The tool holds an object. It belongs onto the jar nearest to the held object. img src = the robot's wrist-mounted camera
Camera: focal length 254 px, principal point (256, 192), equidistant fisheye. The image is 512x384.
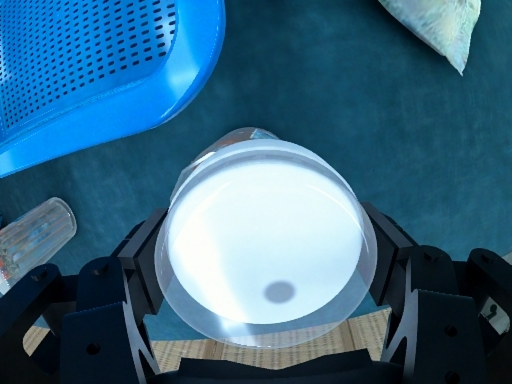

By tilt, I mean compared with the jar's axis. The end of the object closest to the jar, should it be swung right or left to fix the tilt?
It should be swung right.
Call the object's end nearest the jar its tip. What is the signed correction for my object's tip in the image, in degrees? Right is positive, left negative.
5°
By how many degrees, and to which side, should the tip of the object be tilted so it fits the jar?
5° to the right
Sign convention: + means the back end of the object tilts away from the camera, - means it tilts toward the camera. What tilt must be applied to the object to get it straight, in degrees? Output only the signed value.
+2
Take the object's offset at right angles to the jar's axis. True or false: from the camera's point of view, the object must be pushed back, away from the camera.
True
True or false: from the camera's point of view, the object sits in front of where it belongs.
True
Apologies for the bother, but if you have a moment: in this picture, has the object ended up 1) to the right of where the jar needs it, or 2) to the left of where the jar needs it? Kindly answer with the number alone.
1
